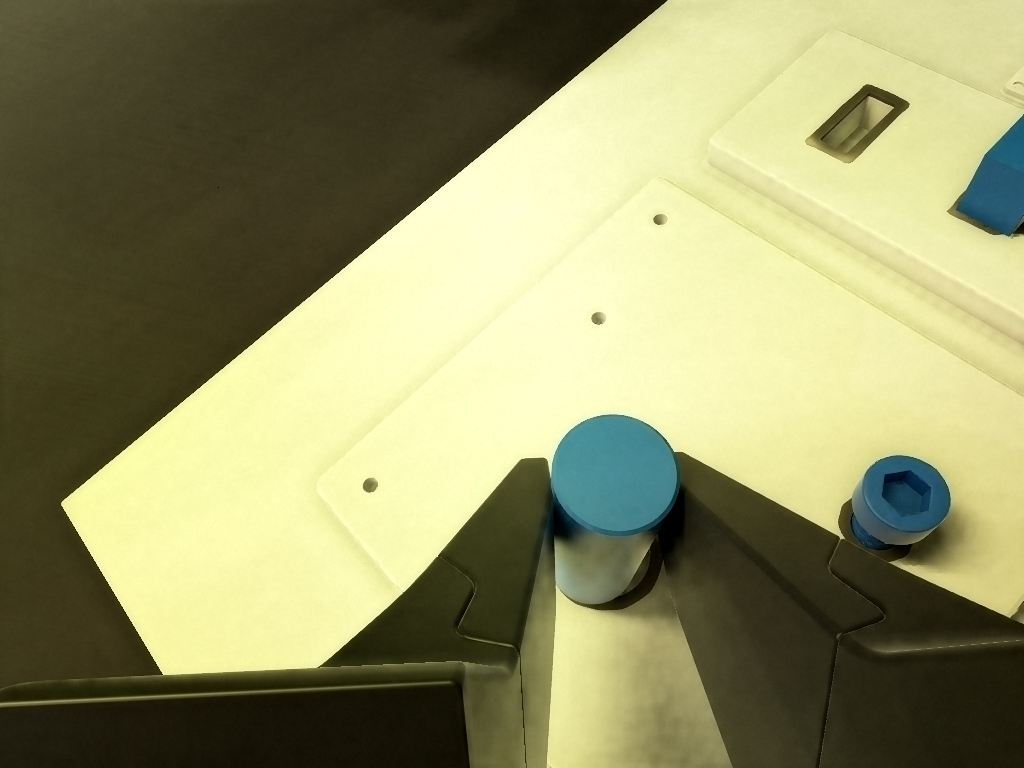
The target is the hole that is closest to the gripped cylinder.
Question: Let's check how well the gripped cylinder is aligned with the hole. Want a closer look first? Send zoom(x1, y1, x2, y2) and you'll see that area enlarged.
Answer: zoom(470, 400, 740, 670)
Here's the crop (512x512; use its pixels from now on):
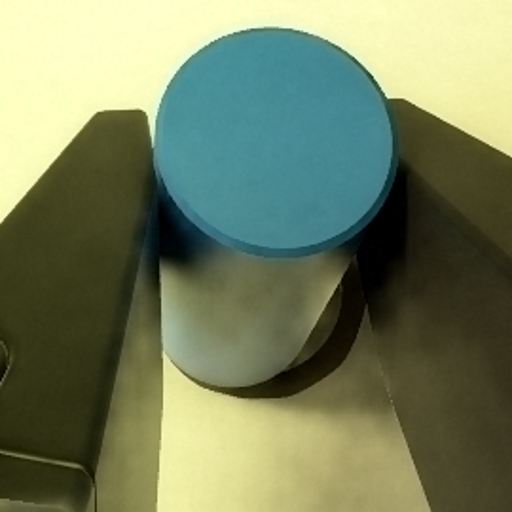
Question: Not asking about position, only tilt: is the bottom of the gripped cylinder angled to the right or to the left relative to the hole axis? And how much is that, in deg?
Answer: 8° left
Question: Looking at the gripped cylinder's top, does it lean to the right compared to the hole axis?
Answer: yes
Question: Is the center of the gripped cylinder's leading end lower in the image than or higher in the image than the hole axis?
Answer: lower
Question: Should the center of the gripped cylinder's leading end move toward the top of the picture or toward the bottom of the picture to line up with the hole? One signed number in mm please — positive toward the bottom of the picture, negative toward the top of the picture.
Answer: -2
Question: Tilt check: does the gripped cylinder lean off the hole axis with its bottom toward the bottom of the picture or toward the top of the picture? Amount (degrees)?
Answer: 1° up
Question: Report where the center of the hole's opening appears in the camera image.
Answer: [255, 288]
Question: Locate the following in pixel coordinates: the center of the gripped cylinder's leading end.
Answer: [229, 303]
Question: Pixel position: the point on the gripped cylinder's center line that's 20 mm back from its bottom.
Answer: [244, 250]
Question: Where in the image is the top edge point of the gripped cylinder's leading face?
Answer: [225, 222]
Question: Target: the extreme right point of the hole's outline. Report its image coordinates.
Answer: [342, 284]
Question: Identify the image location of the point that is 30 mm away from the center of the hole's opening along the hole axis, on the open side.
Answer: [230, 193]
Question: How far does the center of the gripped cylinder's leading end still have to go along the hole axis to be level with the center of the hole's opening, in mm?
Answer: Can't tell exactly from nearly end-on: about 0 to 5 mm. A side view would help.
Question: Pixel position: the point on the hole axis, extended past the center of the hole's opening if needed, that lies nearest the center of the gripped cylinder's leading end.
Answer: [252, 280]
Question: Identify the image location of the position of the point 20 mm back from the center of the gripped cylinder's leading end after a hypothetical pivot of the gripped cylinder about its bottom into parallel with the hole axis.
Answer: [209, 245]
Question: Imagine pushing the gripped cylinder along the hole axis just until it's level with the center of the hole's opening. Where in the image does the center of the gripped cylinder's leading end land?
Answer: [231, 311]
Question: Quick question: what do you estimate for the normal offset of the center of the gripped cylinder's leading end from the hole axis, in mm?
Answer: 3
